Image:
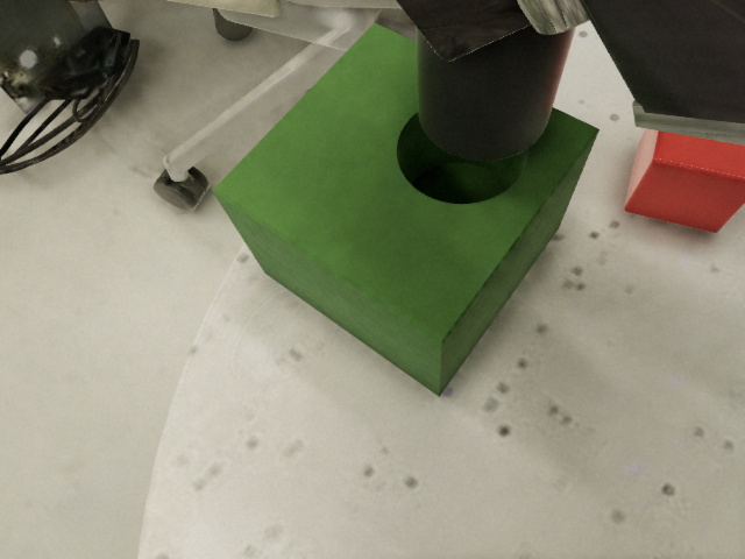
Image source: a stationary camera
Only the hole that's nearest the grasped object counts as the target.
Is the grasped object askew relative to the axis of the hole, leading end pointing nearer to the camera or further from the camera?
Nearer
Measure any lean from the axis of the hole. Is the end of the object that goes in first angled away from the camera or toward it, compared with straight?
toward
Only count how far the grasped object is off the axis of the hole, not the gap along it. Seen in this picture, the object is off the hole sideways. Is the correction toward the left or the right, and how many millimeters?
Toward the left, 4.3 mm
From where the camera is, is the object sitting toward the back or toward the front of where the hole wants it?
back
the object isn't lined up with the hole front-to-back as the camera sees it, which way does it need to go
forward, toward the camera
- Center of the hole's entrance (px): (461, 148)
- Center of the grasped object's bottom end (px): (482, 111)
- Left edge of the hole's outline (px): (397, 144)
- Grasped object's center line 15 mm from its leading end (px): (488, 64)
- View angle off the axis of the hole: 37°
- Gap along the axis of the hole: 6.5 mm
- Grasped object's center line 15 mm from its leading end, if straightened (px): (487, 65)
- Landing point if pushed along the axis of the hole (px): (480, 128)
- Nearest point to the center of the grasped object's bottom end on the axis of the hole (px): (462, 131)
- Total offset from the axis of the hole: 7.7 mm
